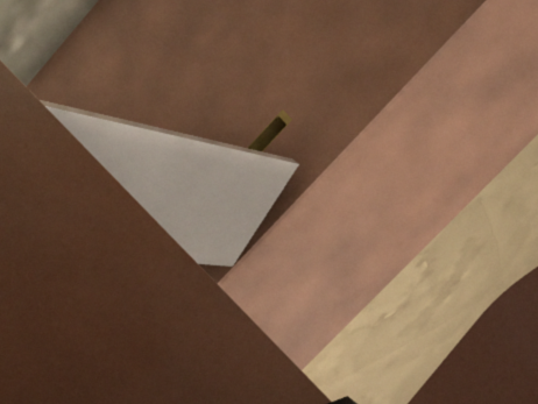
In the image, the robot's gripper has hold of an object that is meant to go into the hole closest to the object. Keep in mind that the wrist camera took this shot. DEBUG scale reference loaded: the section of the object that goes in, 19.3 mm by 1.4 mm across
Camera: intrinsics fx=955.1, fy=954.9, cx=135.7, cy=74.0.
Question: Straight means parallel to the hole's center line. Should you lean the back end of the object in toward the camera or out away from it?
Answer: away
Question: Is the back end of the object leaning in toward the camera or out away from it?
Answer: toward
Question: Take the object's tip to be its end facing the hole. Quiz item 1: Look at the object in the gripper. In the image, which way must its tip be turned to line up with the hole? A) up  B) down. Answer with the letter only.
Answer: B
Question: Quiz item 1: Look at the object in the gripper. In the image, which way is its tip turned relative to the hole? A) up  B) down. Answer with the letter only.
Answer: A
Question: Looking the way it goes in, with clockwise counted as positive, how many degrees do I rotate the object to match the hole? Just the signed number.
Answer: +6.4
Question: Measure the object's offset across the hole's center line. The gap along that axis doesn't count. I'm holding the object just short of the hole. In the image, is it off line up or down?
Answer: down
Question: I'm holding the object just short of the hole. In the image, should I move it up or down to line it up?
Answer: up
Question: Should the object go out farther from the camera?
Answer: Yes
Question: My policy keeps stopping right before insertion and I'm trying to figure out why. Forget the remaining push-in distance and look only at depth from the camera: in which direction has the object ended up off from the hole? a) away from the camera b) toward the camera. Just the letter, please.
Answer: b
